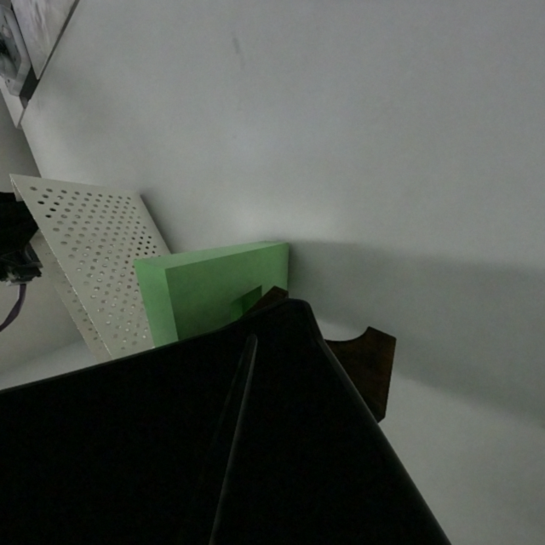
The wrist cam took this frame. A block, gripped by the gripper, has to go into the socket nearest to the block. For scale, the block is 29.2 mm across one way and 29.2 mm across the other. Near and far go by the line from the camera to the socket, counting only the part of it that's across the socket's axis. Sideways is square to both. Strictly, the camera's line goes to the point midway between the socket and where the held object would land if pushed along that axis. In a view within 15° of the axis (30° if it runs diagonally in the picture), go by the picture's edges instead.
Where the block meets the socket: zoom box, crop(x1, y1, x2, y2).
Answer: crop(150, 250, 420, 520)
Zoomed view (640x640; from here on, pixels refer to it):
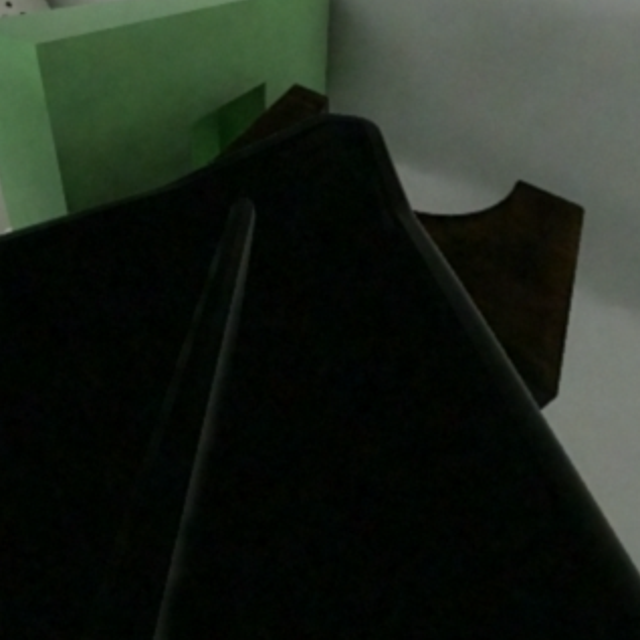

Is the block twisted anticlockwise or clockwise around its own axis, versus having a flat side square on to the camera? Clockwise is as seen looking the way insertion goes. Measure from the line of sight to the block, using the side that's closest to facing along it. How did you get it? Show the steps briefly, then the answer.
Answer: Across its leading end, its midline runs from [220, 205] to [298, 123]
Square to the camera, that would run from [231, 216] to [293, 108]
So it's rolled about 28° clockwise
Answer: Clockwise

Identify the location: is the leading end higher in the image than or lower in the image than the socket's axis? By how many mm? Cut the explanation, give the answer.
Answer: Higher, 0.4 mm

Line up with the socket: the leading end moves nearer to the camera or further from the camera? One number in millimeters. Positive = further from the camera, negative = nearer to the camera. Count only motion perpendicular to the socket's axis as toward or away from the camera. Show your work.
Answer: Leading end at [263, 160], socket at [234, 151]
Gap along the axis ≈ 11.2 mm
Pushed straight in, it lands at [227, 147]
Its miss has a component of 7.8 px nearer to the camera
Scale that way ≈ 2.1 px/mm
Offset = 7.8 / 2.1 = 3.7 mm
Answer: 3.7

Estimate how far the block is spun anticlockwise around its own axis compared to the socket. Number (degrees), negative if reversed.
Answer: 18

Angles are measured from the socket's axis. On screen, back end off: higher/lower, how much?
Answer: Lower, 9°

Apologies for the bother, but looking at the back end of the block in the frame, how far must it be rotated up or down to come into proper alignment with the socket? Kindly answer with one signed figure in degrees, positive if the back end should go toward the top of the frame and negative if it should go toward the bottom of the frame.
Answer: +9°
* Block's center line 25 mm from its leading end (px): [354, 214]
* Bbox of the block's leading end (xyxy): [207, 81, 302, 240]
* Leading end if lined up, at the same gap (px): [269, 164]
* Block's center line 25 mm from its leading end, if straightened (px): [361, 195]
